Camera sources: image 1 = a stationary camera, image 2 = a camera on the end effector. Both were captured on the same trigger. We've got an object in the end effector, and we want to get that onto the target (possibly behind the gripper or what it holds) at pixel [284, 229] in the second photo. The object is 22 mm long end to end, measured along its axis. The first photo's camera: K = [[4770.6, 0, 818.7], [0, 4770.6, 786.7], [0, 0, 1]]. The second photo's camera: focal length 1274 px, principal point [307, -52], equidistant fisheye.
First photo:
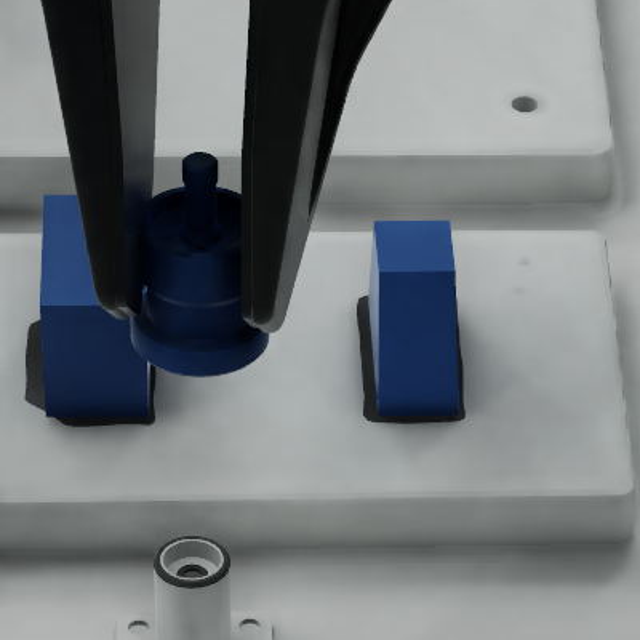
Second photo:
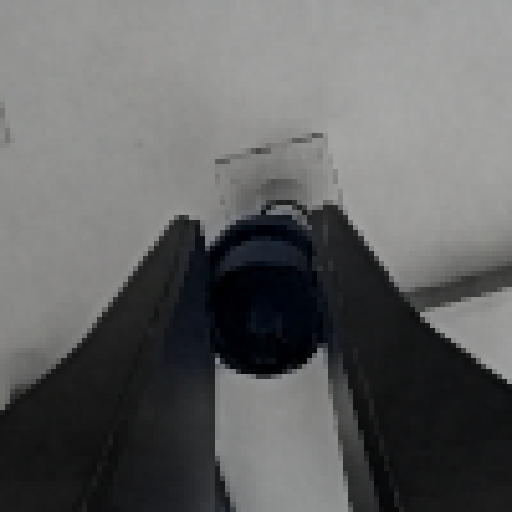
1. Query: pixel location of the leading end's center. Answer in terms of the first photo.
[200, 339]

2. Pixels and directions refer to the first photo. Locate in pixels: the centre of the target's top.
[191, 559]

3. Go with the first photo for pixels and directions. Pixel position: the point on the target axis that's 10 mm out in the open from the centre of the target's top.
[189, 489]

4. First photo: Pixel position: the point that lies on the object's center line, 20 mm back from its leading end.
[199, 177]

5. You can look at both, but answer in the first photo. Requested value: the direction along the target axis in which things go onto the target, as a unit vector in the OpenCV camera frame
[-0.07, 0.72, 0.69]

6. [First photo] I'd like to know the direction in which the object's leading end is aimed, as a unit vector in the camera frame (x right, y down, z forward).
[-0.08, 0.76, 0.64]

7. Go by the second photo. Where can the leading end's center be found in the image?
[265, 272]

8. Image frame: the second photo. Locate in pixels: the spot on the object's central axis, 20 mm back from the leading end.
[264, 340]

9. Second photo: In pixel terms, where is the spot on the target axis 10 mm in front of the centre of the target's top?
[285, 247]

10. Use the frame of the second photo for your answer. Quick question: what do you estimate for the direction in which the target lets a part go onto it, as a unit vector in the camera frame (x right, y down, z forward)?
[-0.03, -0.03, 1.00]

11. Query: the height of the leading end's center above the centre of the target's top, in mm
34 mm

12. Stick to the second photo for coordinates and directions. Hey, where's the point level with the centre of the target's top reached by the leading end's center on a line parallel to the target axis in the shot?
[266, 205]

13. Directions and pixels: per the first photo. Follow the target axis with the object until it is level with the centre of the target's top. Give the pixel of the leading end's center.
[206, 582]

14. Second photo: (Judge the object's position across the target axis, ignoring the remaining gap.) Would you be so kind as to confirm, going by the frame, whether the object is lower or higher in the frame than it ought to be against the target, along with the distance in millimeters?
Higher, 3 mm

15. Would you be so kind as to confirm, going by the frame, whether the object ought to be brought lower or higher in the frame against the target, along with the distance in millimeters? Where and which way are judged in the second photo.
Lower, 3 mm

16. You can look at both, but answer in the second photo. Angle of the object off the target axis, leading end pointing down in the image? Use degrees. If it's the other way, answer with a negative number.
-4

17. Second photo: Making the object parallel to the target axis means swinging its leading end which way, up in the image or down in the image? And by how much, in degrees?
down, 4°

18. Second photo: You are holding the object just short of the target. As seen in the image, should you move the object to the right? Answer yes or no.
Yes

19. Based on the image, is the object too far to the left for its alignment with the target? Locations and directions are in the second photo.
Yes

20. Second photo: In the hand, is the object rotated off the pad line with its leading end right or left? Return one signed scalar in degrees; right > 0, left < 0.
0

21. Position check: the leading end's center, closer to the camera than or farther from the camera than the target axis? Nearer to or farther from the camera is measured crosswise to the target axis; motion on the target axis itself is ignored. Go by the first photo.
closer

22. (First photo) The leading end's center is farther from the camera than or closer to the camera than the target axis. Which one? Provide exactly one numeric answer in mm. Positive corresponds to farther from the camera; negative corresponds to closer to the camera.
-4
